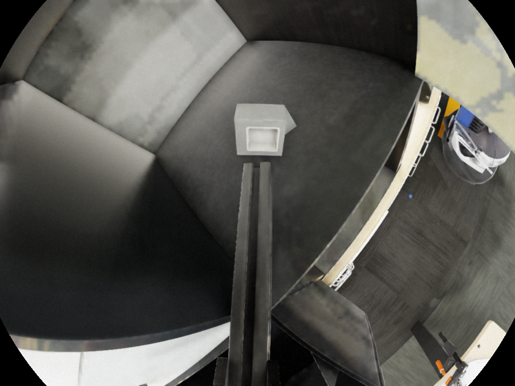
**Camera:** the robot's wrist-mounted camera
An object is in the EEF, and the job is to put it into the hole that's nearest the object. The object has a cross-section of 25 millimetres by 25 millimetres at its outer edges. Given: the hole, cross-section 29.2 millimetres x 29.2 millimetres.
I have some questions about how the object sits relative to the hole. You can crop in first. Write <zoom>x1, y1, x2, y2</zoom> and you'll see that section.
<zoom>190, 110, 350, 270</zoom>
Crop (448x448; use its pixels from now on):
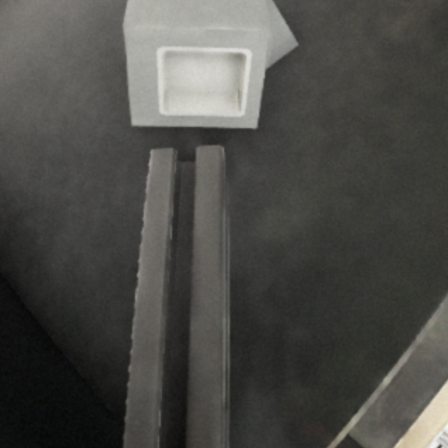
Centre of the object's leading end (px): x=190, y=171
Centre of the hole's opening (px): x=203, y=83
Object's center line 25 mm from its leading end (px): x=188, y=229
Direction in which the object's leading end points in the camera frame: [0.03, -0.82, 0.57]
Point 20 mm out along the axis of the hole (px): x=203, y=121
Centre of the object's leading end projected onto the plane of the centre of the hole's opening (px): x=192, y=117
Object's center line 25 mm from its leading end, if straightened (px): x=189, y=229

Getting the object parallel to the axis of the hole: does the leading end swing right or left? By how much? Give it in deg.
1° left

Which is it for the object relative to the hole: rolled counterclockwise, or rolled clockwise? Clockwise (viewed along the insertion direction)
Counterclockwise

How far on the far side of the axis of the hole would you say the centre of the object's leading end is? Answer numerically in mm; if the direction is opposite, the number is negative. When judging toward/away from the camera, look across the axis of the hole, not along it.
+17

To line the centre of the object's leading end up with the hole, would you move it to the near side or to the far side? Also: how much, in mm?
17 mm to the near side

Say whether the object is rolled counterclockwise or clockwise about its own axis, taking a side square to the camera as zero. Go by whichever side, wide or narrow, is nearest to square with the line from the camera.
Counterclockwise

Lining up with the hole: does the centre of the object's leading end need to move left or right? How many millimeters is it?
4 mm right
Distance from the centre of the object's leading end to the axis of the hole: 18 mm
